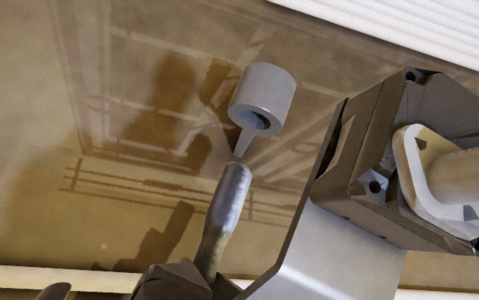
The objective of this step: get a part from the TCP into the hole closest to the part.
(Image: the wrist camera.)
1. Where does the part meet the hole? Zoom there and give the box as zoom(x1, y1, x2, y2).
zoom(150, 60, 390, 300)
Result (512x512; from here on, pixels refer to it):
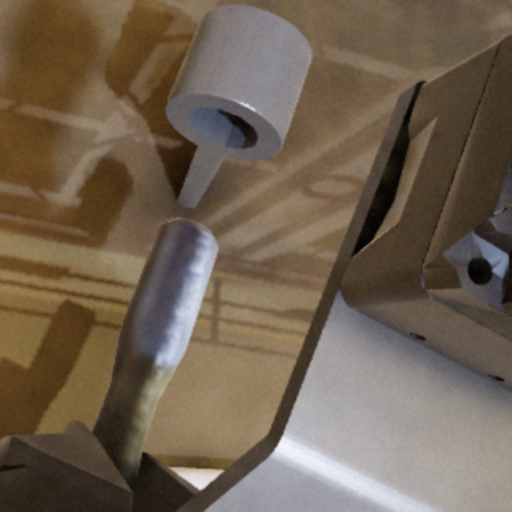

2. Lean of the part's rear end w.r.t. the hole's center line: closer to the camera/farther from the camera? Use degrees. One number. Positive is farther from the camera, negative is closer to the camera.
-12

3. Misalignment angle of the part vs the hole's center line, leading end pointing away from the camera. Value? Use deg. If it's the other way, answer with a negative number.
+12

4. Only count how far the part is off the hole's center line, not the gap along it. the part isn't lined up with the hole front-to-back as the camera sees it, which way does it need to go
back, away from the camera

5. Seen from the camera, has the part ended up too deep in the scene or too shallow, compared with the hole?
Too shallow

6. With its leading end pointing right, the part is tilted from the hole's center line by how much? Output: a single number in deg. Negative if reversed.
-1

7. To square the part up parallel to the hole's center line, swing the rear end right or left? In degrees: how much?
Left, 1°
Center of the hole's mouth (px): (222, 128)
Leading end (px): (190, 232)
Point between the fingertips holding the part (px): (98, 461)
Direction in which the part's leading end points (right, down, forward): [0.28, -0.79, 0.55]
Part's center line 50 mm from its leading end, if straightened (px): (120, 418)
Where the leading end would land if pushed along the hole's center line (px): (229, 126)
